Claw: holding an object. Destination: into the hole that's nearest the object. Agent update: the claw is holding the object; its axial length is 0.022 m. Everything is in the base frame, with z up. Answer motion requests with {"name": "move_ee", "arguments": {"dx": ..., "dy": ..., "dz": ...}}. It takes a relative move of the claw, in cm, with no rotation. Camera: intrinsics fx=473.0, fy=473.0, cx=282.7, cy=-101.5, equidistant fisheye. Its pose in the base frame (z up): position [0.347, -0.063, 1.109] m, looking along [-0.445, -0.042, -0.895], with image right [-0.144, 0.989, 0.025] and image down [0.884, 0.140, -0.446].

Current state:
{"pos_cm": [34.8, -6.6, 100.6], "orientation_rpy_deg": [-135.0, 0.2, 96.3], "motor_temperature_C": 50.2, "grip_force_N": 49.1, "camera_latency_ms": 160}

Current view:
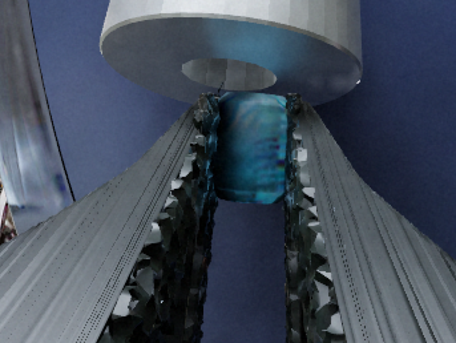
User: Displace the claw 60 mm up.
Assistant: {"name": "move_ee", "arguments": {"dx": 0.0, "dy": 0.0, "dz": 6.0}}

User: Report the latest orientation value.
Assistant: [-135.0, 0.2, 96.3]
